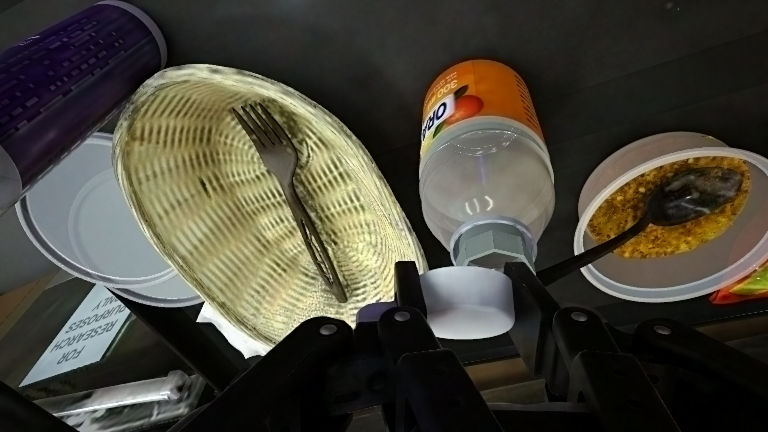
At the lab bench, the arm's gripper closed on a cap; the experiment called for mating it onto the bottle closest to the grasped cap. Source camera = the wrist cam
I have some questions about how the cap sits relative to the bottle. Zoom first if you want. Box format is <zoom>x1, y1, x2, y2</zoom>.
<zoom>320, 172, 580, 432</zoom>
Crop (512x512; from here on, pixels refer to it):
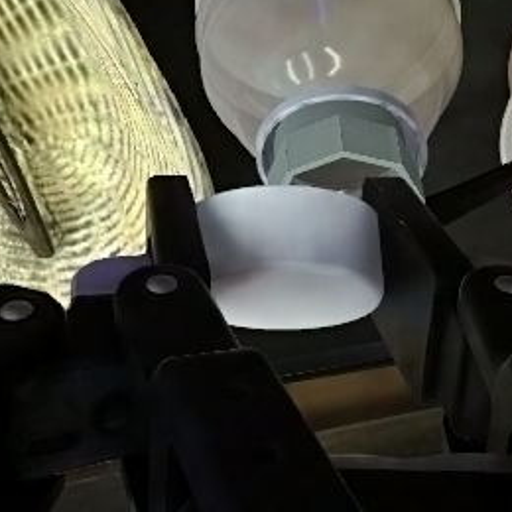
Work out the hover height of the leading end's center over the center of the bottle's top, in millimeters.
13 mm
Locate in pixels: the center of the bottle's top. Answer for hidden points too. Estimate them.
[346, 208]
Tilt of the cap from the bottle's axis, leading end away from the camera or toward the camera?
Toward
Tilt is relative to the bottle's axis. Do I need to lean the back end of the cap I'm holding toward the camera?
Yes.
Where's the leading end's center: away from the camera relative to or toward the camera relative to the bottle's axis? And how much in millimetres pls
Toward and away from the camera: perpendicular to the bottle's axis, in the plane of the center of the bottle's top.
Toward, 11 mm
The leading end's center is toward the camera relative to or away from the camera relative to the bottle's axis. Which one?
Toward
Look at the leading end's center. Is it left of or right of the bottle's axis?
Left
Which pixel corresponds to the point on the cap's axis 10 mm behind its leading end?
[280, 280]
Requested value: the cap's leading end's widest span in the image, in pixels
199 px
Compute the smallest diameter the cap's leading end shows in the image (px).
74 px
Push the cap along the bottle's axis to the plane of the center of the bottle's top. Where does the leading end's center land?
[275, 172]
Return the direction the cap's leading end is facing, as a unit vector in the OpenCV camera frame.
[0.05, -0.87, 0.50]
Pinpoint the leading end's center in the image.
[278, 224]
